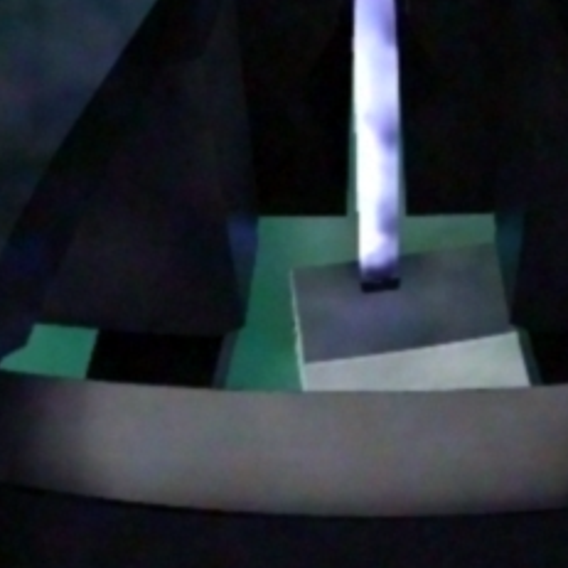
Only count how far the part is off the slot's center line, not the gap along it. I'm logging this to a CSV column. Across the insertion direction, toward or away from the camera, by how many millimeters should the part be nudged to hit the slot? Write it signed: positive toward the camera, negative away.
2
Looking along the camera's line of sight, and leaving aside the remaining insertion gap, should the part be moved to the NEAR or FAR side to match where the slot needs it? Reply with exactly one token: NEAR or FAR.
NEAR
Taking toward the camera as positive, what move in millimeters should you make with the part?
2 mm
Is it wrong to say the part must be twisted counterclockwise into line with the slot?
No
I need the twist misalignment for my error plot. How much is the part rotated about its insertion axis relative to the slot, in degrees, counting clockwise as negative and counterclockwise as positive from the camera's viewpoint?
-9.7°
